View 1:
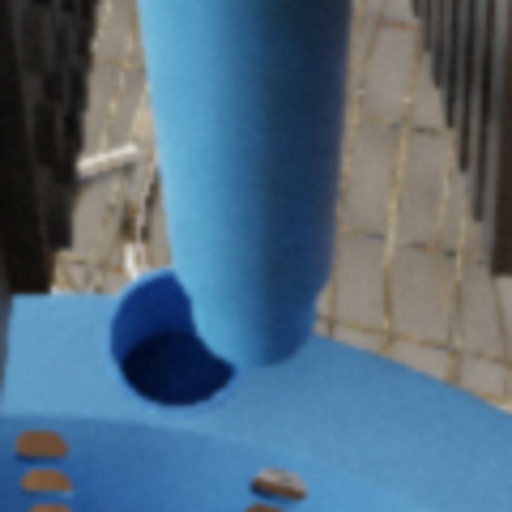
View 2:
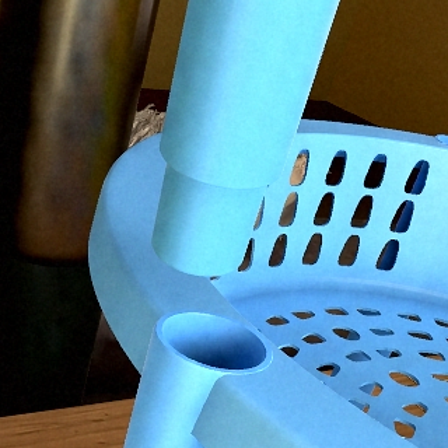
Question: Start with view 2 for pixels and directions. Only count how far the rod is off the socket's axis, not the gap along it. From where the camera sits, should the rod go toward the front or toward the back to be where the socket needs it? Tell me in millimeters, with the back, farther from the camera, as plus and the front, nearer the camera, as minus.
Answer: -6.7 mm
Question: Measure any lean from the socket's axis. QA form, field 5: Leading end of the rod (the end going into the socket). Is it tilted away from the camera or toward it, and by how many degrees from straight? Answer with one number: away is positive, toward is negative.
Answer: 8.6°
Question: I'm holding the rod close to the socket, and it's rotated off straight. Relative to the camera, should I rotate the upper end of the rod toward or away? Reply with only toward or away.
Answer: away
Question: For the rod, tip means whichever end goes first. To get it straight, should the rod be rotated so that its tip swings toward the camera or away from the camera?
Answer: Toward the camera
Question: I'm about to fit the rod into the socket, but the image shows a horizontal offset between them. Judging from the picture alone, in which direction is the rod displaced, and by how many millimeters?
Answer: Left, 7.9 mm.
